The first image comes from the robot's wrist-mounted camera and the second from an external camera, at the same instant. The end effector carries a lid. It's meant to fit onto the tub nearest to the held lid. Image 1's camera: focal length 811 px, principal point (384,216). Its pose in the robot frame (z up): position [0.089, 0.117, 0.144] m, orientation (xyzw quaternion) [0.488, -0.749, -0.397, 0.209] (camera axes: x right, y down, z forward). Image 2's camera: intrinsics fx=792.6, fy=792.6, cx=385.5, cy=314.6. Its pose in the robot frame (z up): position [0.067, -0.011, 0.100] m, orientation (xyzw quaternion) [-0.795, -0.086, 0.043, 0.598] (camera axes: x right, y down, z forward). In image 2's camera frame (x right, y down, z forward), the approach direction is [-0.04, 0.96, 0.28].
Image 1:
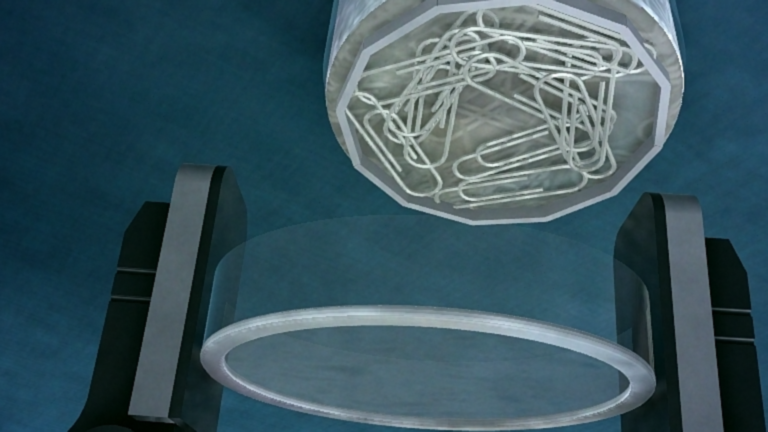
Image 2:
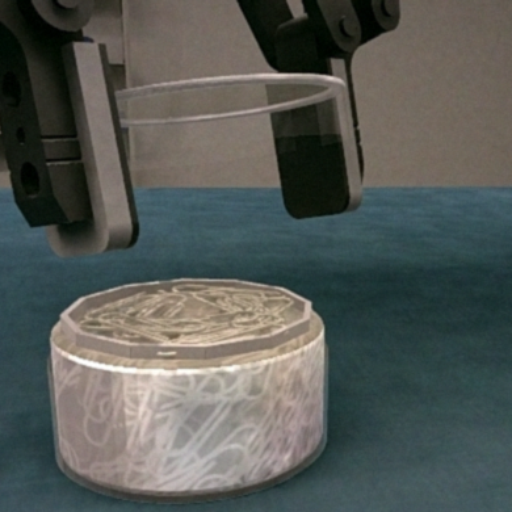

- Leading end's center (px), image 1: (427,305)
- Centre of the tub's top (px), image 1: (499,129)
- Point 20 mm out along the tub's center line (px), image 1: (501,226)
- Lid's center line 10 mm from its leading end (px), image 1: (424,373)
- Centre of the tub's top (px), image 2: (191,307)
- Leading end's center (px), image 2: (216,154)
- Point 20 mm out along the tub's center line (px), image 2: (188,218)
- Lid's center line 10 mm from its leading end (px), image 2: (209,108)
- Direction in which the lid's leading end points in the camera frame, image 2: [0.13, 0.98, 0.16]
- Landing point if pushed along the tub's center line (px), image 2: (220,297)
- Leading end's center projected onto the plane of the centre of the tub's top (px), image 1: (435,135)
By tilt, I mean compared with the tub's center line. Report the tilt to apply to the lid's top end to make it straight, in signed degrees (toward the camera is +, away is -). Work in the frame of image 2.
+9°
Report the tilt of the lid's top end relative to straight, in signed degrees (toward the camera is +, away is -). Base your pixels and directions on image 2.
-9°
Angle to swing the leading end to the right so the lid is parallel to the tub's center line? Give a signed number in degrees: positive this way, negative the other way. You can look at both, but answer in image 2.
-8
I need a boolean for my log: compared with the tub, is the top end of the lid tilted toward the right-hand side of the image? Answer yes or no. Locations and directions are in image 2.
no
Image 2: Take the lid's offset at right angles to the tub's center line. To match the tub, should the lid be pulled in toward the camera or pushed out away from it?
Pulled in
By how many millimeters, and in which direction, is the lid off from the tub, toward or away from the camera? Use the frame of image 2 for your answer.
8.6 mm away from the camera
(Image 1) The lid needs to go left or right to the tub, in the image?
Right
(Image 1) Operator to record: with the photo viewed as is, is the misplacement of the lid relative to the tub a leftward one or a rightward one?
Leftward
